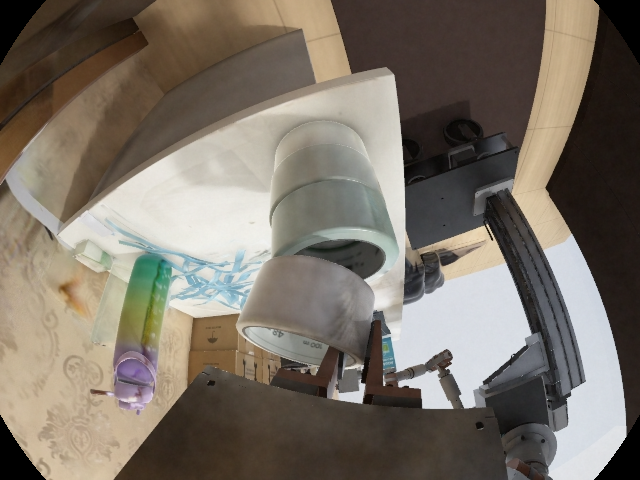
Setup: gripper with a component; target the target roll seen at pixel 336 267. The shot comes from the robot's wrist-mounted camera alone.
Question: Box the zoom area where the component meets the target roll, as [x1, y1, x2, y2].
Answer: [150, 140, 450, 440]
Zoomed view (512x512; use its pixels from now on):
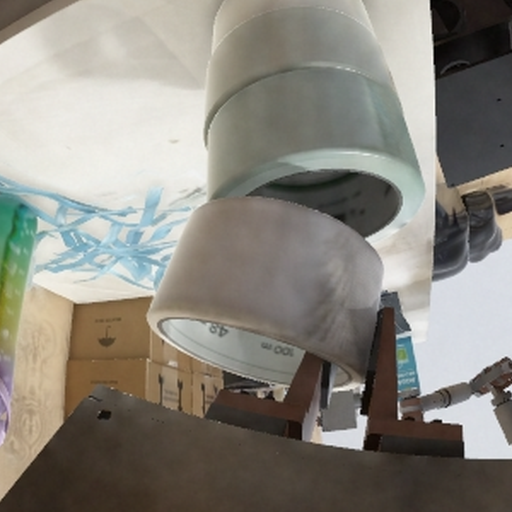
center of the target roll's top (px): [318, 217]
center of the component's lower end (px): [283, 257]
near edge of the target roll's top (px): [315, 152]
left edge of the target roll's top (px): [208, 229]
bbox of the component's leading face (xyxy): [187, 194, 383, 301]
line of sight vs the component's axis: 63 deg
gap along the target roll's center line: 19.8 mm
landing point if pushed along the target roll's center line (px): [279, 218]
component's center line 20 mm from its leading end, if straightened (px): [286, 300]
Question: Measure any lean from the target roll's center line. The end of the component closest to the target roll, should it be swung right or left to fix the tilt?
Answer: It should be swung left.
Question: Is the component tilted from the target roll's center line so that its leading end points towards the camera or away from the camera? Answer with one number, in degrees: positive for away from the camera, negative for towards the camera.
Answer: 7
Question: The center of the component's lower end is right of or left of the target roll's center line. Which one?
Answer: left
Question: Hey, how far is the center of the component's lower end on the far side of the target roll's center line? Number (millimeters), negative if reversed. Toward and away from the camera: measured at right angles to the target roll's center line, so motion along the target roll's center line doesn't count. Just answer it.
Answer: -3.8
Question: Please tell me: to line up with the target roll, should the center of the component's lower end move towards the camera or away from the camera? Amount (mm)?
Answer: 3.8 mm away
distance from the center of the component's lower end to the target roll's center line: 18.4 mm
